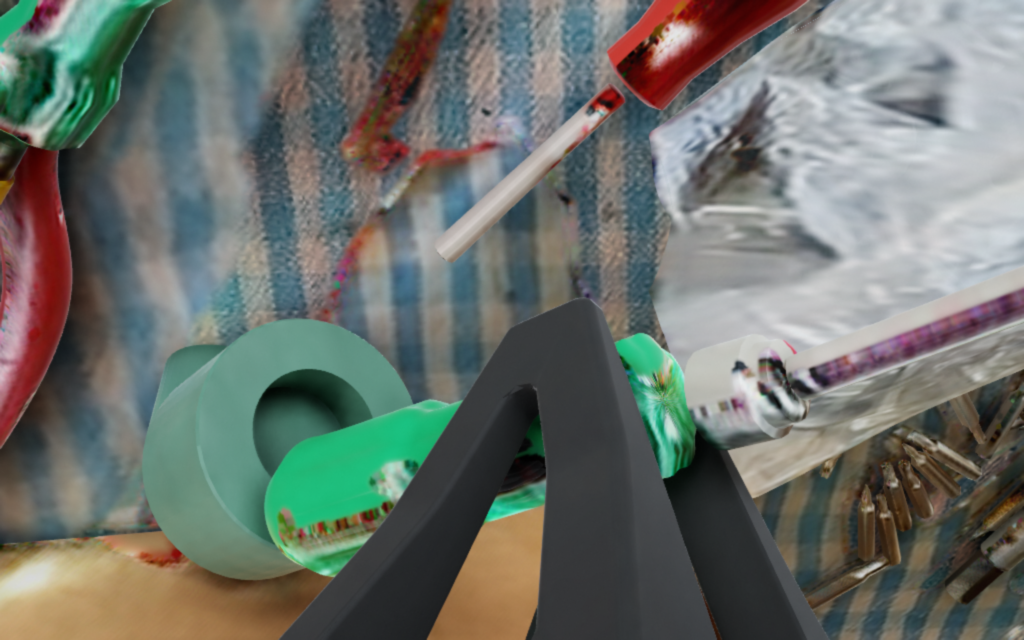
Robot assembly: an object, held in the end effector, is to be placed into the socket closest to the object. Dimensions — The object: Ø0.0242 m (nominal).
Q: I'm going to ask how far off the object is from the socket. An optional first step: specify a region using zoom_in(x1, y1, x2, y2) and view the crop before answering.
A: zoom_in(160, 140, 660, 640)
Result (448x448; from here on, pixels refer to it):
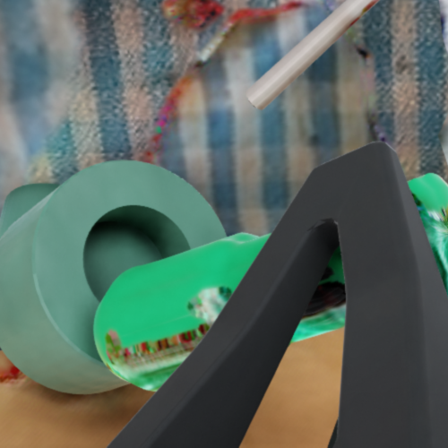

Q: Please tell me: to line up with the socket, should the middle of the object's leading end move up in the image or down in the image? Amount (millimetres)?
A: Up, 12.3 mm

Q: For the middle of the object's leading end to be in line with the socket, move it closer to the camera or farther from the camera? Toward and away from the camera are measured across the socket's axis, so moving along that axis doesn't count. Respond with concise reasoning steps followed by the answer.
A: Leading end at (130, 335), socket at (140, 263)
Gap along the axis ≈ 3.8 mm
Pushed straight in, it lands at (122, 339)
Its miss has a component of 48.9 px closer to the camera
Scale that way ≈ 4.5 px/mm
Offset = 48.9 / 4.5 = 10.9 mm
Answer: Farther

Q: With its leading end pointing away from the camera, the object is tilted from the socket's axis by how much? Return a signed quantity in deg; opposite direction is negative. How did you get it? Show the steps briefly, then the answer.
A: If it were straight, the object would be seen about 26° from end-on
It's seen about 39° from end-on
Its rear end leans 39 - 26 = 13° farther from the camera, so its leading end points closer to the camera
Answer: -13

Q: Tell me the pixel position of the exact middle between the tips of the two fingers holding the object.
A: (399, 195)

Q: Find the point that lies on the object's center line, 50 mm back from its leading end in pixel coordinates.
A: (314, 273)

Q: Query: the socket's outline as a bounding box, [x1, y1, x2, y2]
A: [83, 205, 193, 323]

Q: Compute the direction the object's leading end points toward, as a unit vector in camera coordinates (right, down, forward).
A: [-0.72, 0.31, 0.62]

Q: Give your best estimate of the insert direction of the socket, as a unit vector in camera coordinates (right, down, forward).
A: [-0.57, 0.31, 0.76]

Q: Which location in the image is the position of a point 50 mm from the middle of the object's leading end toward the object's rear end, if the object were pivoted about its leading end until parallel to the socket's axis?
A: (264, 279)
